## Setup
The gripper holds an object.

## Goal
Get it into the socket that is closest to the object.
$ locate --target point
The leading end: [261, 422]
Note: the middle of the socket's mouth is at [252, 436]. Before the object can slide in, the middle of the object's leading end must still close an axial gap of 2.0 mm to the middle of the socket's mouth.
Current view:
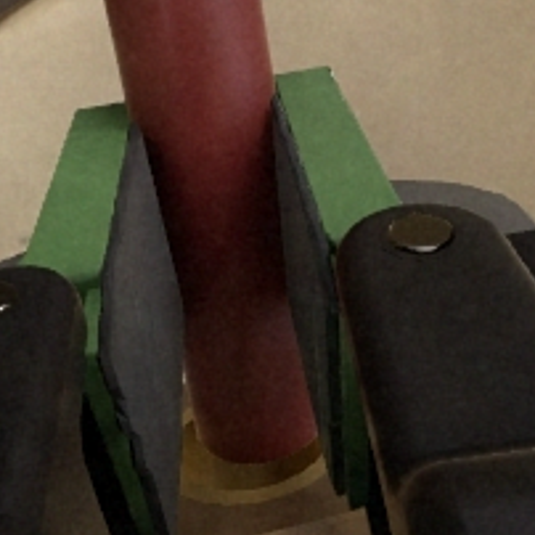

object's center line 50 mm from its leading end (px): [193, 56]
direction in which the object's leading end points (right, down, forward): [0.16, 0.95, 0.27]
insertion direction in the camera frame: [0.16, 0.97, 0.21]
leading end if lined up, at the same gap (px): [249, 423]
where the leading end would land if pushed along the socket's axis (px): [263, 435]
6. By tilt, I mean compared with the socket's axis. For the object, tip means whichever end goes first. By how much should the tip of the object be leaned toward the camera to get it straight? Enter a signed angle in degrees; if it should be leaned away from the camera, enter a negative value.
4°
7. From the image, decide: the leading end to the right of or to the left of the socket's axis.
right
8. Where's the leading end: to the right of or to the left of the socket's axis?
right
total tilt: 4°
